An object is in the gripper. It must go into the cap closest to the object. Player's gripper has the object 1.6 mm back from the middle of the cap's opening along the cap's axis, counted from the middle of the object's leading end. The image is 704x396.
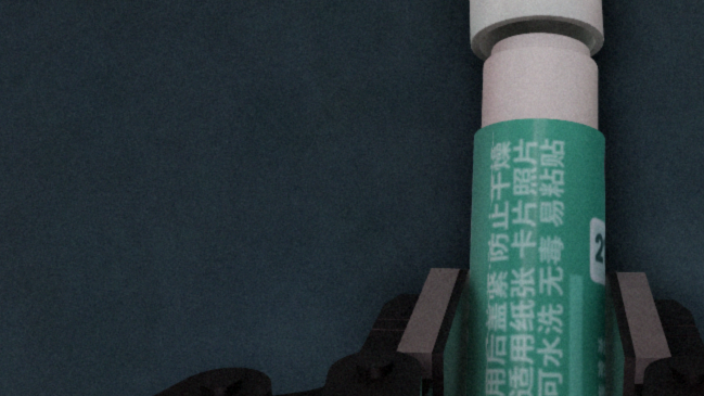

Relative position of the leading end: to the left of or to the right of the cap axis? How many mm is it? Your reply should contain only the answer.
right, 0.6 mm
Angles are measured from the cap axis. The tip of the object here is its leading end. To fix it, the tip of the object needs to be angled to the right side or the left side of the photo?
It needs to be angled to the left side.
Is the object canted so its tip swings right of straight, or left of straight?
Right
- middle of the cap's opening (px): [537, 45]
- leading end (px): [540, 53]
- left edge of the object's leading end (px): [491, 52]
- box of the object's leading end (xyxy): [491, 32, 590, 71]
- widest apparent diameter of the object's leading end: 99 px
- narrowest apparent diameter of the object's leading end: 39 px
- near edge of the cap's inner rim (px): [536, 19]
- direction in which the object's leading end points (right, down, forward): [0.01, -0.97, 0.22]
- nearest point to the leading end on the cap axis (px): [537, 53]
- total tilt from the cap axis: 3°
